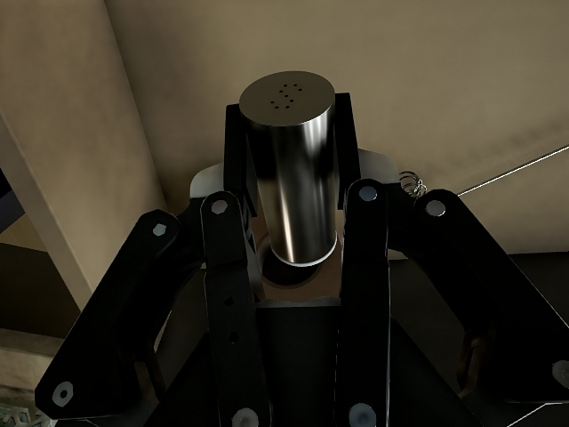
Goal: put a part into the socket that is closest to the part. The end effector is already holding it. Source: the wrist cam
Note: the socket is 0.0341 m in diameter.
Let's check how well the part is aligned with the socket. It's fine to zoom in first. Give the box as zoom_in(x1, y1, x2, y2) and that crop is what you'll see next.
zoom_in(140, 20, 470, 350)
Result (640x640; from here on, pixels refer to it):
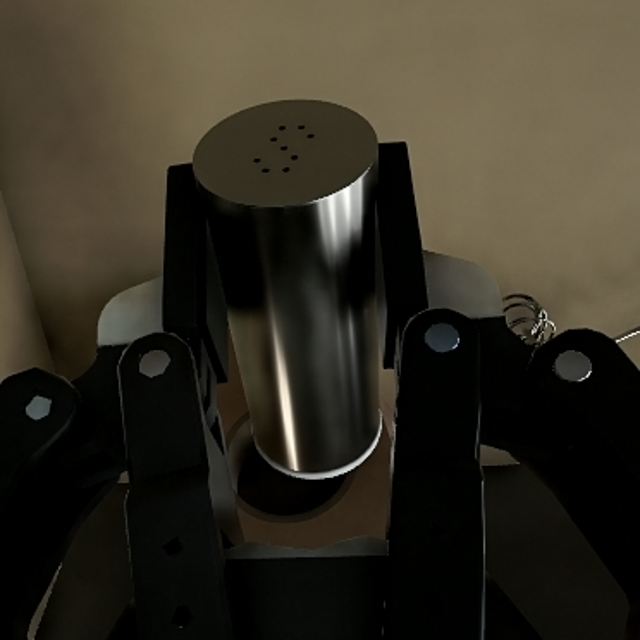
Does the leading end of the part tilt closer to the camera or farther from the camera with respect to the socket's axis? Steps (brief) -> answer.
Leading end at [316, 424]
50 mm back along its center line: [298, 279]
If it were straight, that would be at [295, 300]
The difference has a component of 21.0 px farther from the camera
At about 3.86 px/mm, that's 21.0 / 3.86 = 5.4 mm
Its tail end leans asin(5.4 / 50) = 6° that way, so its leading end points closer to the camera
Final answer: closer
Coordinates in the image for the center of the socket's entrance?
[287, 457]
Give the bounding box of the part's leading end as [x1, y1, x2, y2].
[252, 375, 380, 479]
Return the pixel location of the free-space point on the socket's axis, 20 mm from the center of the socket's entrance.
[278, 421]
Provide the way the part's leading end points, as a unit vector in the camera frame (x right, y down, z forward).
[0.11, 0.64, 0.76]
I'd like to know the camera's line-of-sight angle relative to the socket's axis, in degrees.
28
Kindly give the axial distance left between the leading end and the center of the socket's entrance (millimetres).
16.2
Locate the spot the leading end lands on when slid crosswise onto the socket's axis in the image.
[280, 428]
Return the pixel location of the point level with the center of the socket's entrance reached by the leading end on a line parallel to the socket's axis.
[321, 453]
